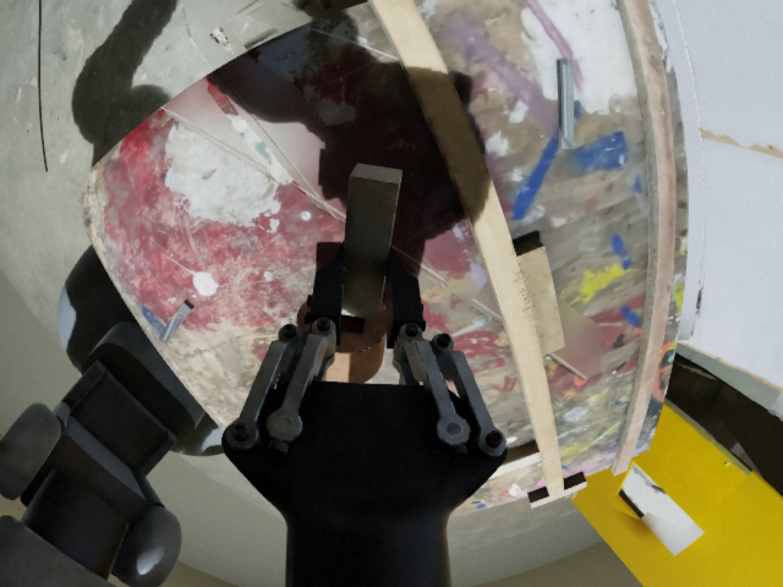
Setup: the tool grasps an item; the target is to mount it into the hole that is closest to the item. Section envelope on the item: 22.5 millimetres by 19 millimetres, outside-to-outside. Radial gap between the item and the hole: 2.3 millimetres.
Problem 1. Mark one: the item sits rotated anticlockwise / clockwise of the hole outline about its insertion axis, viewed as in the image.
clockwise
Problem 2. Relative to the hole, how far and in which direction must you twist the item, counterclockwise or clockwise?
Twist it 6° counterclockwise.
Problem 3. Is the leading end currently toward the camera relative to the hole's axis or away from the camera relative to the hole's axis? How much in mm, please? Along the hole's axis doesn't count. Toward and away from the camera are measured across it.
1 mm toward
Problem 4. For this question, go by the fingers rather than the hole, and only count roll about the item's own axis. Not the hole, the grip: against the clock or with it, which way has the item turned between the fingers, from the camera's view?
with
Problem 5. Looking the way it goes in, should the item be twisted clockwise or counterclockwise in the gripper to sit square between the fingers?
It should be twisted counterclockwise in the gripper.
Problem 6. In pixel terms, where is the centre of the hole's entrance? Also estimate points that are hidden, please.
(342, 317)
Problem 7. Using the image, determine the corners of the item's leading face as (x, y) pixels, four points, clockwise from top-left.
(346, 293), (382, 299), (377, 320), (339, 314)
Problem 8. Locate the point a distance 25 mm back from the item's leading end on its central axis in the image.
(365, 273)
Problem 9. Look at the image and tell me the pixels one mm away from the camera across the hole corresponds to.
1.1
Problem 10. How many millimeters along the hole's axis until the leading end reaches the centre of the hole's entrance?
12 mm
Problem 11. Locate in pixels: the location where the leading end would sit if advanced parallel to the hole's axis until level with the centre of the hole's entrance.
(360, 320)
